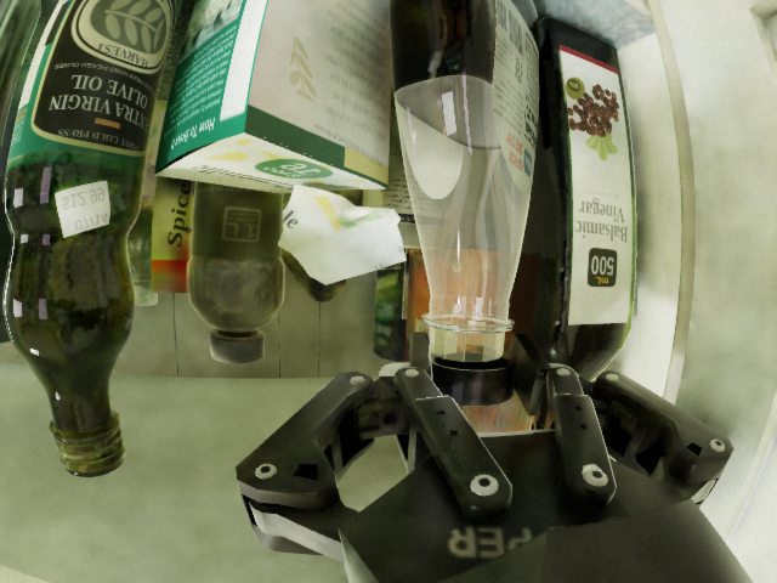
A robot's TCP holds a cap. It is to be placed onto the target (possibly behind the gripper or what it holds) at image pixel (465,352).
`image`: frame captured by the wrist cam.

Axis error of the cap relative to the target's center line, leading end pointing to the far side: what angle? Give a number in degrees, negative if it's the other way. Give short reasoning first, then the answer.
Leading end at [472, 360]
10 mm back along its center line: [471, 381]
If it were straight, that would be at [469, 381]
The difference has a component of 0.3 px to the near side
At about 0.7 px/mm, that's 0.3 / 0.7 = 0.4 mm
Its tail end leans asin(0.4 / 10) = 2° that way, so its leading end points to the far side
So: 2

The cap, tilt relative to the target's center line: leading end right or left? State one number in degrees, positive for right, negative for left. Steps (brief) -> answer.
Leading end at [472, 360]
10 mm back along its center line: [471, 381]
If it were straight, that would be at [469, 381]
The difference has a component of 1.1 px right
At about 2.2 px/mm, that's 1.1 / 2.2 = 0.5 mm
Its tail end leans asin(0.5 / 10) = 3° that way, so its leading end points left
So: -3

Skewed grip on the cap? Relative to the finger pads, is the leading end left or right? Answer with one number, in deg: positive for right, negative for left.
-1
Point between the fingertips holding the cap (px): [468, 351]
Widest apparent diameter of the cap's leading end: 85 px
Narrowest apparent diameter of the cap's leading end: 19 px
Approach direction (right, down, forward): [0.05, -0.99, -0.09]
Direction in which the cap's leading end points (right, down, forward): [0.01, -1.00, -0.03]
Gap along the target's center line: 3.5 mm
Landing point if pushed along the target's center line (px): [472, 352]
